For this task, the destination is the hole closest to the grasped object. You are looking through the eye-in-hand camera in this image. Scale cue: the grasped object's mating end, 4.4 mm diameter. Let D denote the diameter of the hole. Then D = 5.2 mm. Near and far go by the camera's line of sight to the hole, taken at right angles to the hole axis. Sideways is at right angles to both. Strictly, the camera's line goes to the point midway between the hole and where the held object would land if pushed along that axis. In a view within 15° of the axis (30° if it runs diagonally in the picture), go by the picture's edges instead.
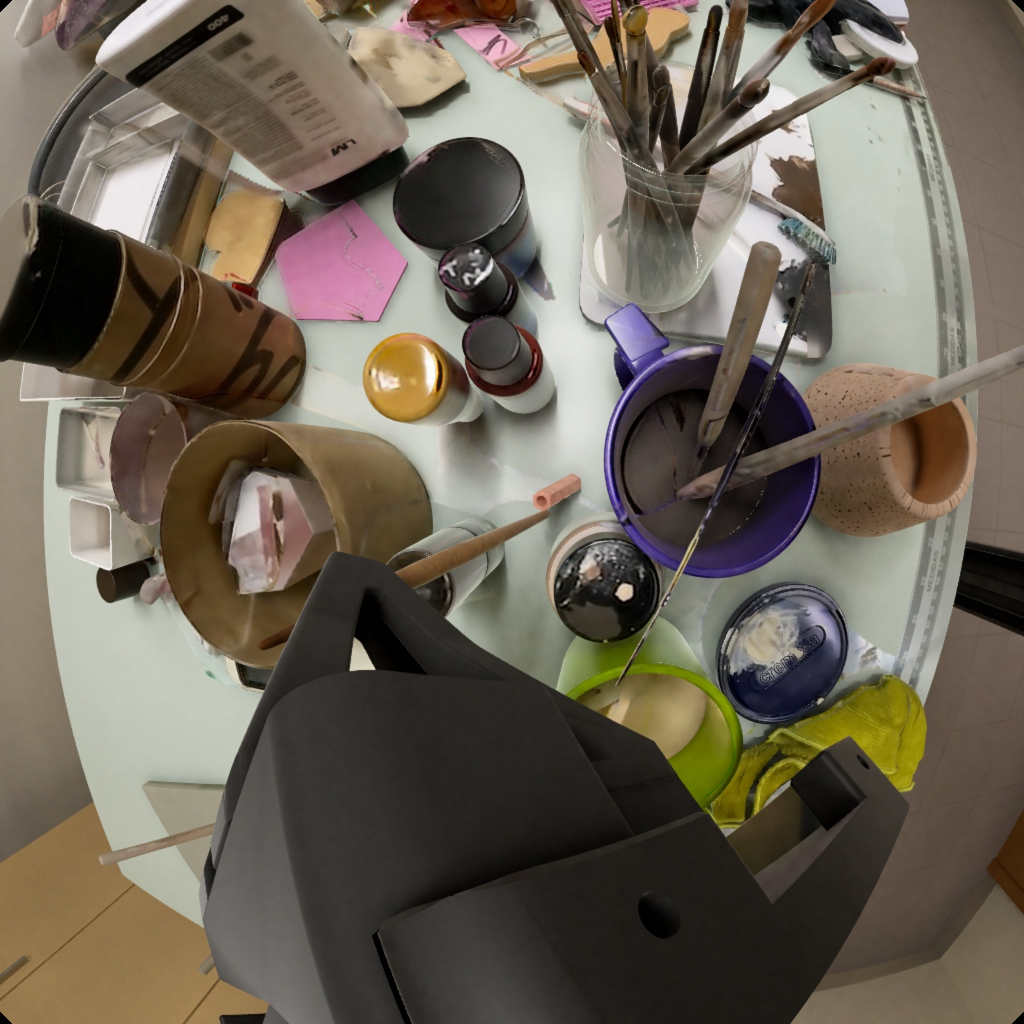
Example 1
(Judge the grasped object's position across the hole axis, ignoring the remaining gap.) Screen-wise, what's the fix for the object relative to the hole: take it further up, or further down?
Take it further up on the screen.
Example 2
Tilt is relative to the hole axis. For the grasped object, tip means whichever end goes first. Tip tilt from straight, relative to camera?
9.0° away from the camera.
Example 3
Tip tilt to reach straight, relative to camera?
9.0° toward the camera.
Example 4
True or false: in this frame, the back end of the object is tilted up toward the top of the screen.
True
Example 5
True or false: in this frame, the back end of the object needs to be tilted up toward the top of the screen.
False
